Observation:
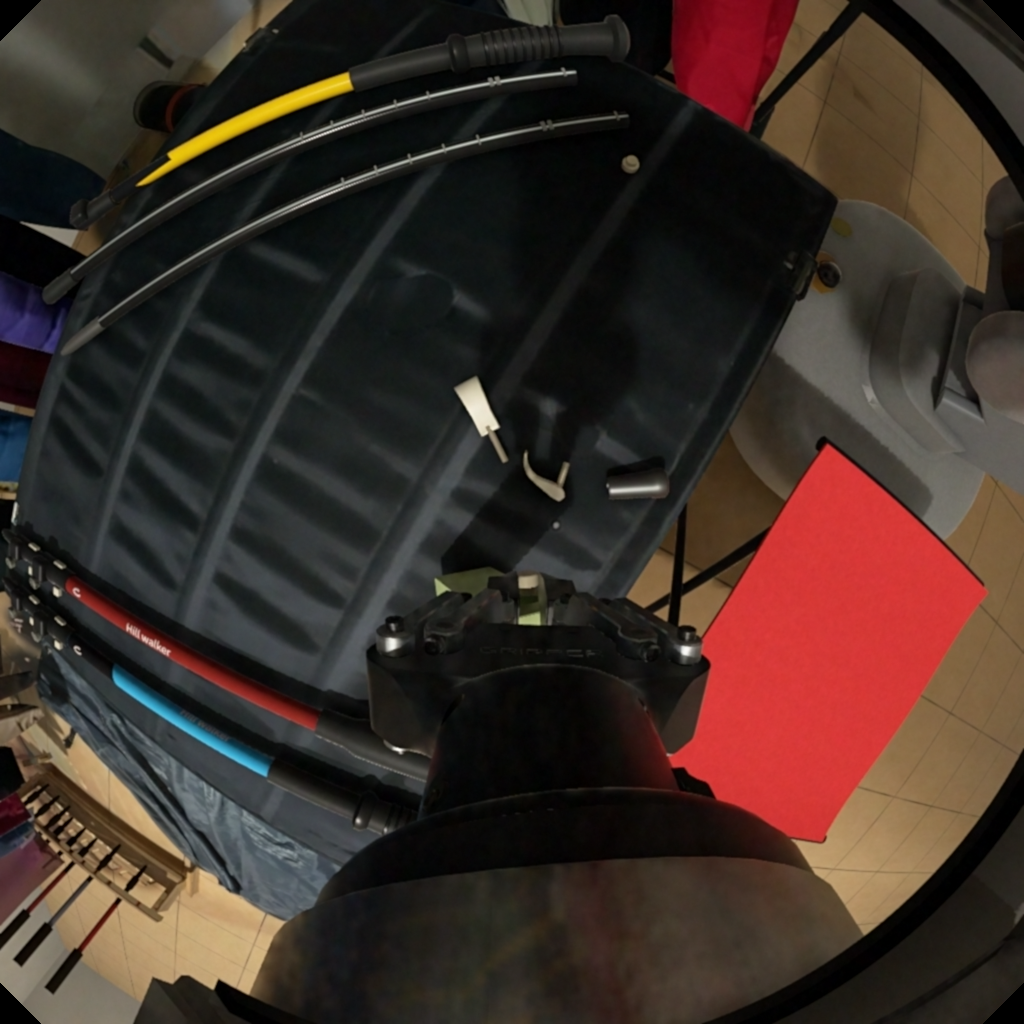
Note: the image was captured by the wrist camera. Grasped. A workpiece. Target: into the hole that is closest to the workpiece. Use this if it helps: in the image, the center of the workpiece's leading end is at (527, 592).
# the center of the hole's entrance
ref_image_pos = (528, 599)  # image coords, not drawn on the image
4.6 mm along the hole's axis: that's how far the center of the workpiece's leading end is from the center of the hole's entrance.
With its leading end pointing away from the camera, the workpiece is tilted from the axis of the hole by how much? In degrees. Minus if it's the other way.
1
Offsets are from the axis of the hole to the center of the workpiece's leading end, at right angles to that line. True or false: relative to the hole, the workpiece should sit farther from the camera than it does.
True
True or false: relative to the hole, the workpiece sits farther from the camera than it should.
False
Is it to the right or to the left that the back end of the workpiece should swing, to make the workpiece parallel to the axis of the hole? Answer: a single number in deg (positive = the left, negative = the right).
0
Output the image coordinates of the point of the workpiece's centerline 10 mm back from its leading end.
(526, 573)
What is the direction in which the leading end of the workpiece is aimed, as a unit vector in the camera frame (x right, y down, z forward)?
[0.08, 0.99, 0.15]
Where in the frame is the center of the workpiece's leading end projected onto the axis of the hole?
(527, 590)
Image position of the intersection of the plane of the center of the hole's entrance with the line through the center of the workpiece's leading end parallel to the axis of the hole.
(528, 601)
